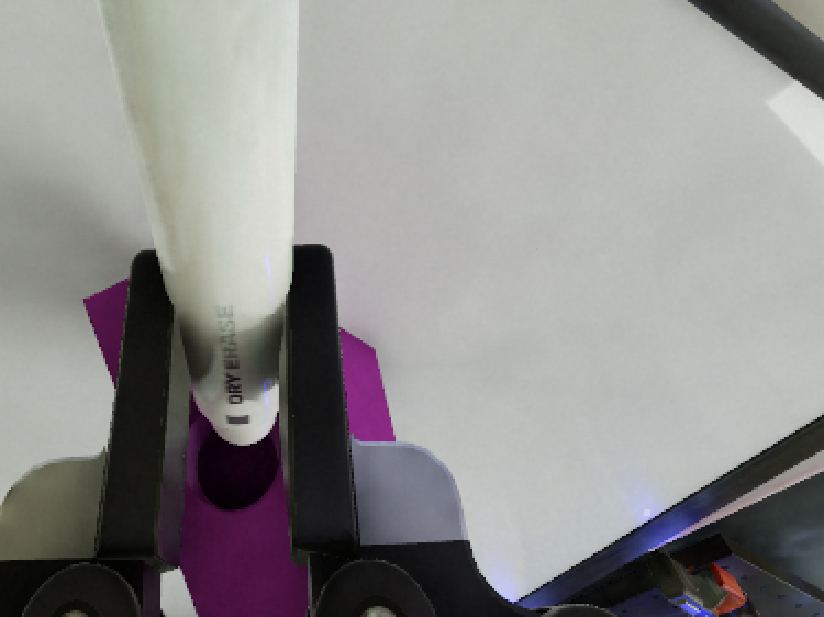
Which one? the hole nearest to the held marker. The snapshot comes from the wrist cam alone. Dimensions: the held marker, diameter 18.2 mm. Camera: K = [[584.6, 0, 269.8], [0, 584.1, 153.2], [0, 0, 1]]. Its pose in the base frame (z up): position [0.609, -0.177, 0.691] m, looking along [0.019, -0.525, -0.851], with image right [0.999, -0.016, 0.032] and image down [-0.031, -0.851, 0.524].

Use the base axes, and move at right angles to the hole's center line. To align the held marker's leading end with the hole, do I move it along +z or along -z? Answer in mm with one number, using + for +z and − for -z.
+6.5

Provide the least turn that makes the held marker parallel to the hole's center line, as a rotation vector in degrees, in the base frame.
[13, 0, 0]

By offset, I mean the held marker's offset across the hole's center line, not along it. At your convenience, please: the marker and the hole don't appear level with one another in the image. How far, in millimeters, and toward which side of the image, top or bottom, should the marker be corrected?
Toward the bottom, 7.3 mm

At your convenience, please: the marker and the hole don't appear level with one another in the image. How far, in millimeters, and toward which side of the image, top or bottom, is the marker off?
Toward the top, 7.3 mm

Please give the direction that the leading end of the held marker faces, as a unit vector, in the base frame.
[0.00, -0.97, -0.22]

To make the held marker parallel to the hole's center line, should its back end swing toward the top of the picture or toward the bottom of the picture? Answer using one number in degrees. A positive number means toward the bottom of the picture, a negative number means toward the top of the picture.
+13

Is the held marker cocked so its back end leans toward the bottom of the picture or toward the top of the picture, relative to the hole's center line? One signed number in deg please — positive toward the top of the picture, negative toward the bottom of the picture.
+13
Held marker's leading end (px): [243, 412]
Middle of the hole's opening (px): [231, 453]
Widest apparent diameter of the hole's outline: 110 px
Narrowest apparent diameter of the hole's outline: 97 px
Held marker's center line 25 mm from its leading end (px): [237, 353]
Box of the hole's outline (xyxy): [182, 401, 279, 510]
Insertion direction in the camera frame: [0.00, 0.53, 0.85]
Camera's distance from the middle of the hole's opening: 12.9 cm
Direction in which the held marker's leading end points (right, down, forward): [0.01, 0.71, 0.70]
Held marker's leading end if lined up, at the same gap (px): [230, 452]
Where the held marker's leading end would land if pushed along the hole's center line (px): [243, 413]
